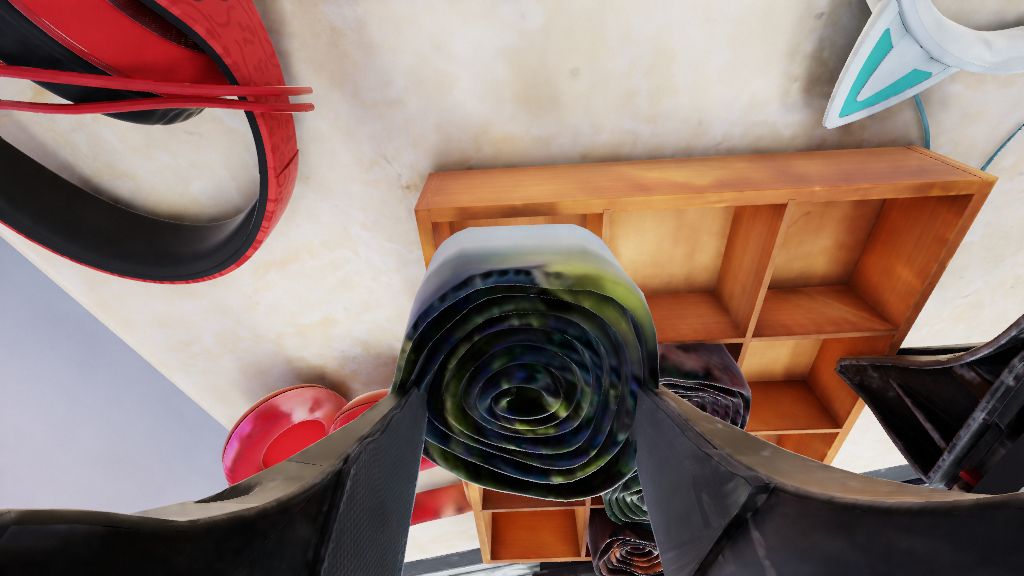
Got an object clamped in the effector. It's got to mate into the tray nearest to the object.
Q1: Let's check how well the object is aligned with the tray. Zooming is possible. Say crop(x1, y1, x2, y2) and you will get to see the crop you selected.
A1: crop(240, 20, 760, 540)
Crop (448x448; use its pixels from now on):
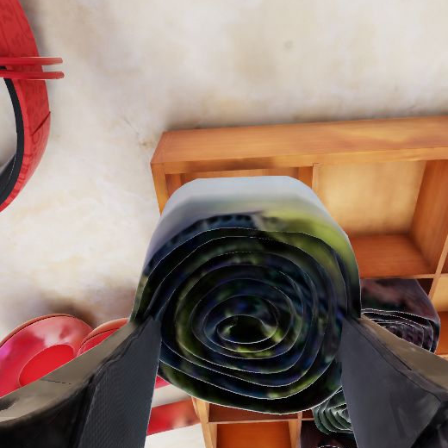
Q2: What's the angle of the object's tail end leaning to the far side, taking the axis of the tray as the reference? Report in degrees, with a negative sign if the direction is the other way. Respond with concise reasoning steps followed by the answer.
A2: If it were straight, the object would be seen about 38° from end-on
It's seen about 26° from end-on
Its tail end leans 38 - 26 = 12° to the near side, so its leading end points to the far side
So: -12
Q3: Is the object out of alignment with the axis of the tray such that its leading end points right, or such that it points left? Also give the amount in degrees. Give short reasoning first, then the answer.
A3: Leading end at (243, 252)
50 mm back along its center line: (244, 311)
If it were straight, that would be at (246, 330)
The difference has a component of 2.1 px left
At about 2.59 px/mm, that's 2.1 / 2.59 = 0.8 mm
Its tail end leans asin(0.8 / 50) = 1° that way, so its leading end points right
So: right, 1°
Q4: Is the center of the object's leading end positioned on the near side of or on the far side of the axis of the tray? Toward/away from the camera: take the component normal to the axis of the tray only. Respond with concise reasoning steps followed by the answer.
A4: Leading end at (243, 252), tray at (242, 231)
Gap along the axis ≈ 37.4 mm
Pushed straight in, it lands at (242, 213)
Its miss has a component of 18.8 px to the near side
Scale that way ≈ 1.41 px/mm
Offset = 18.8 / 1.41 = 13.3 mm
So: near side
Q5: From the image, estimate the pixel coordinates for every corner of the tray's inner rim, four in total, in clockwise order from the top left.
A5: (164, 174), (313, 165), (306, 279), (184, 285)
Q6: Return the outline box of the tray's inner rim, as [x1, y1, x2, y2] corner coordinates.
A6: [164, 165, 313, 285]
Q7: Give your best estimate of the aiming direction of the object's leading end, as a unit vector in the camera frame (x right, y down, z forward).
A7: [0.02, -0.39, 0.92]
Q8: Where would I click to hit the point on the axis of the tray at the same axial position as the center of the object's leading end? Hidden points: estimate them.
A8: (243, 272)
